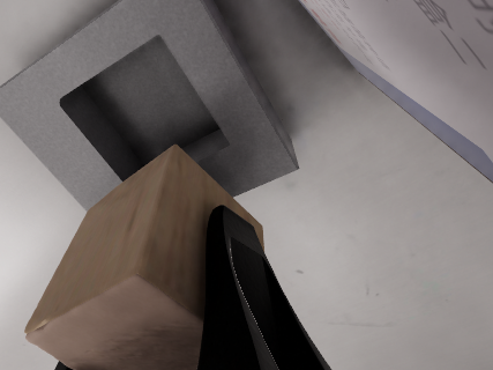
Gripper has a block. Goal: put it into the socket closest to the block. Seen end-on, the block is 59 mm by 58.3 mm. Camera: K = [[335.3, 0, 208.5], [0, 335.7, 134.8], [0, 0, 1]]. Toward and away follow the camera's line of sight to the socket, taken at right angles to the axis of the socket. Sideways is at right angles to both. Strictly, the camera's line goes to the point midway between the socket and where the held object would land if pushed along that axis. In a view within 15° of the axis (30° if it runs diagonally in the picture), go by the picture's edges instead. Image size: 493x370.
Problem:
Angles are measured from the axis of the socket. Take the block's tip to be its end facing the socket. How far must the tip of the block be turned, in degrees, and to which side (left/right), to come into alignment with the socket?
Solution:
2.5 degrees, right

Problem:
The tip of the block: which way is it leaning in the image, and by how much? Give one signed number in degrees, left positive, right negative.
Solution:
2.5°

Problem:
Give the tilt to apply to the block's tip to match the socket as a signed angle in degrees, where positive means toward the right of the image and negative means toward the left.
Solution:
+2.5°

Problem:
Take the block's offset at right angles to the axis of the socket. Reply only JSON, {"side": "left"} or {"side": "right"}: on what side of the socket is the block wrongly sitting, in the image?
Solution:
{"side": "right"}

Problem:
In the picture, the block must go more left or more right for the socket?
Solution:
More left

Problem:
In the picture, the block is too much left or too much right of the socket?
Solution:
Too much right

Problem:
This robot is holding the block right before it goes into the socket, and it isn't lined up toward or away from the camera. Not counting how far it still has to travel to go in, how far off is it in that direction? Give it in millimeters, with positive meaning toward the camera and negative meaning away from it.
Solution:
-29.1 mm

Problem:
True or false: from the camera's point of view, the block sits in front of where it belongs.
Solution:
False

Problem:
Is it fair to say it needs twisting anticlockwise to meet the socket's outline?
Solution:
No

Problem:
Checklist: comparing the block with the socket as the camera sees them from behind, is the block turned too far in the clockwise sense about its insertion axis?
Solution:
No

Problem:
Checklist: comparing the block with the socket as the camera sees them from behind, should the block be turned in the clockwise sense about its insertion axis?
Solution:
Yes

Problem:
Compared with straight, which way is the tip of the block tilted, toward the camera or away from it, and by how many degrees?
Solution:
Toward the camera, 4.5°
